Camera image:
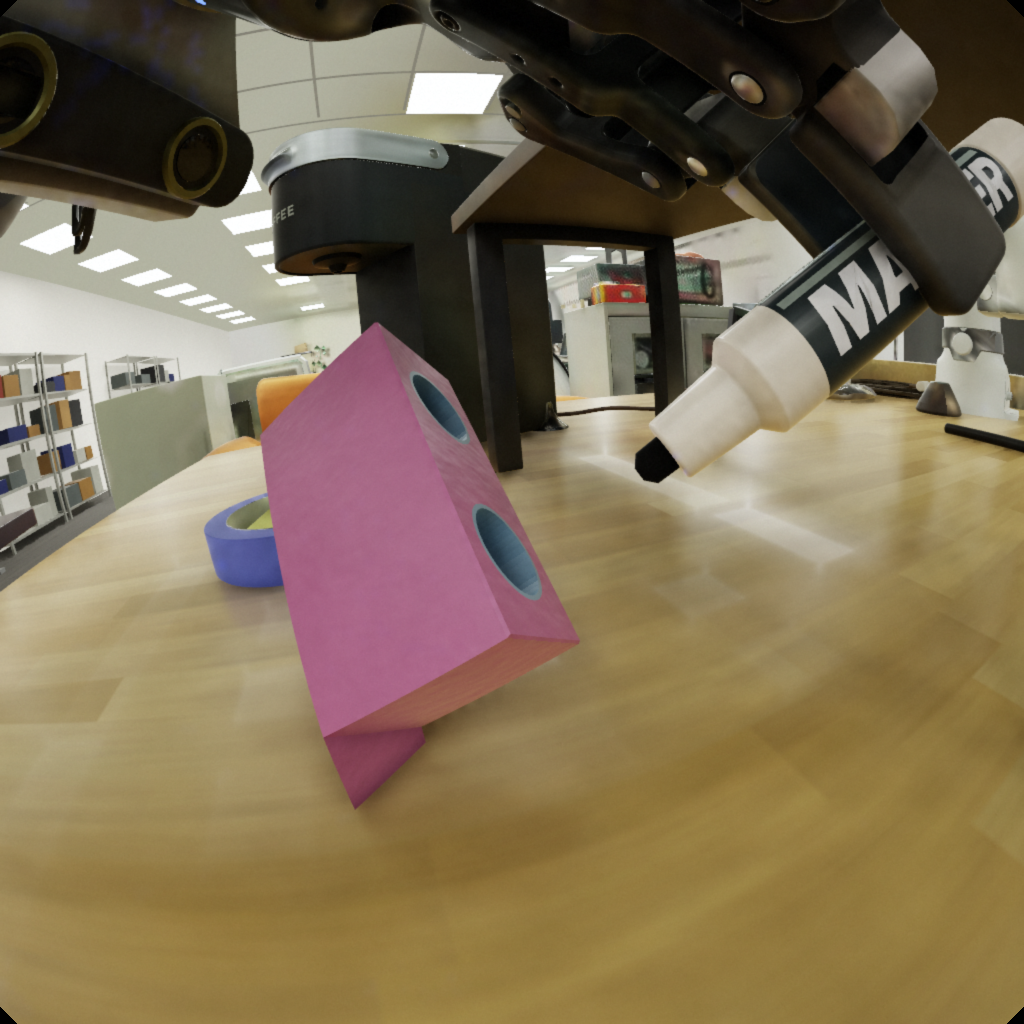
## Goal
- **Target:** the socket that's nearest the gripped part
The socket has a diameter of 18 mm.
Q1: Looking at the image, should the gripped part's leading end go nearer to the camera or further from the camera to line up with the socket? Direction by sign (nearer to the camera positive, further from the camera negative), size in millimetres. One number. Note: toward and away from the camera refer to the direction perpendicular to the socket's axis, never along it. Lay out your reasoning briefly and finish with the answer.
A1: Leading end at [639, 474], socket at [508, 550]
Gap along the axis ≈ 26.2 mm
Pushed straight in, it lands at [504, 564]
Its miss has a component of 11.0 px nearer to the camera
Scale that way ≈ 1.86 px/mm
Offset = 11.0 / 1.86 = 5.9 mm
Answer: -5.9
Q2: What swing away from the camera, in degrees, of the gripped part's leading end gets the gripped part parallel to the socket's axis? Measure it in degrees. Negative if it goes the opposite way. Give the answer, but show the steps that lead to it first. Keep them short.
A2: If it were straight, the gripped part would be seen about 90° from end-on
It's seen about 88° from end-on
Its back end leans 90 - 88 = 2° nearer to the camera, so its leading end points further from the camera
Answer: -2
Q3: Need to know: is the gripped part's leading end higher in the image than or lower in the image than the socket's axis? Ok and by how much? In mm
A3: 1.6 mm lower
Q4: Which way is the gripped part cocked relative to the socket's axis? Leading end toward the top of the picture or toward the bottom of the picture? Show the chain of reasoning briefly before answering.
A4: Leading end at [639, 474]
50 mm back along its center line: [863, 291]
If it were straight, that would be at [872, 309]
The difference has a component of 18.9 px toward the top of the picture
At about 6.12 px/mm, that's 18.9 / 6.12 = 3.1 mm
Its back end leans asin(3.1 / 50) = 4° that way, so its leading end points toward the bottom of the picture
Answer: down
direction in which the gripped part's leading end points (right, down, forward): [-0.75, 0.60, 0.28]
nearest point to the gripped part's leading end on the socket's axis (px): [633, 466]
